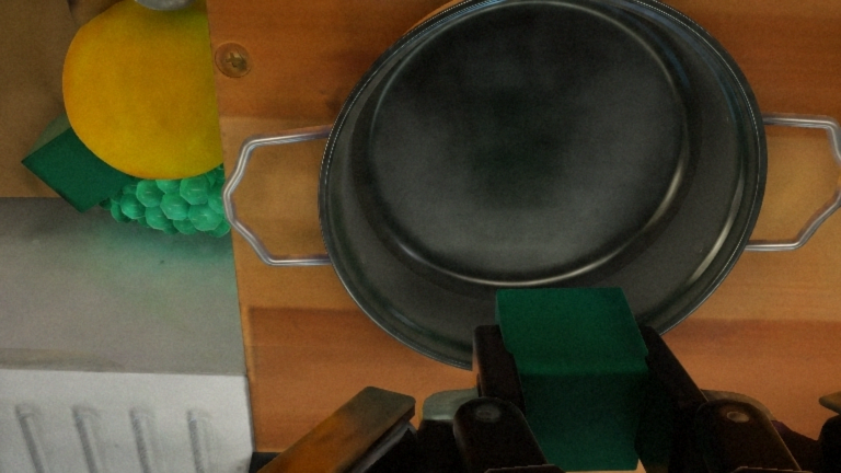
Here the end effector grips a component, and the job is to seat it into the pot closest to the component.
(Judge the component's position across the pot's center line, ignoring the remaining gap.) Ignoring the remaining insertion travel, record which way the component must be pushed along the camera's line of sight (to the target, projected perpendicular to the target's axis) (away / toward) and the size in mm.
Toward, 31.3 mm
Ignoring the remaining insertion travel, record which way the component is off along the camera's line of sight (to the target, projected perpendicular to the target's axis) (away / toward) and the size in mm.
Away, 31.3 mm
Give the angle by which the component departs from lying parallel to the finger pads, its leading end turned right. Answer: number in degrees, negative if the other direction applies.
-1.2
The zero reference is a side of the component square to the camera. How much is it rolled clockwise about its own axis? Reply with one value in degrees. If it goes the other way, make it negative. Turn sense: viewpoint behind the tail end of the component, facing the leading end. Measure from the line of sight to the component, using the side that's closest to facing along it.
+15.2
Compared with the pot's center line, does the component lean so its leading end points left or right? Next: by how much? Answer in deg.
0.4 degrees right
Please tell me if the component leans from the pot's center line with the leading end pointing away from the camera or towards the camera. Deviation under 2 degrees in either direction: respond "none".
none
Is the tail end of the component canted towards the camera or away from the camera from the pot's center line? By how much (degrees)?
0.3 degrees away
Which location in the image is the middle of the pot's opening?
[540, 210]
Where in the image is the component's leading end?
[554, 335]
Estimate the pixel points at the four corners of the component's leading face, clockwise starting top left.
[495, 288], [622, 285], [607, 379], [491, 381]
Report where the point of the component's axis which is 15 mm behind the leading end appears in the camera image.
[565, 379]
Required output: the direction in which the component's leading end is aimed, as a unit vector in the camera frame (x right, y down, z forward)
[-0.01, -0.53, 0.85]
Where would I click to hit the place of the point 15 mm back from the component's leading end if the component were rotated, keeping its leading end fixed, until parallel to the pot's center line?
[565, 378]
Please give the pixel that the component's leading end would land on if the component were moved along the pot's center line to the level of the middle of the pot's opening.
[549, 320]
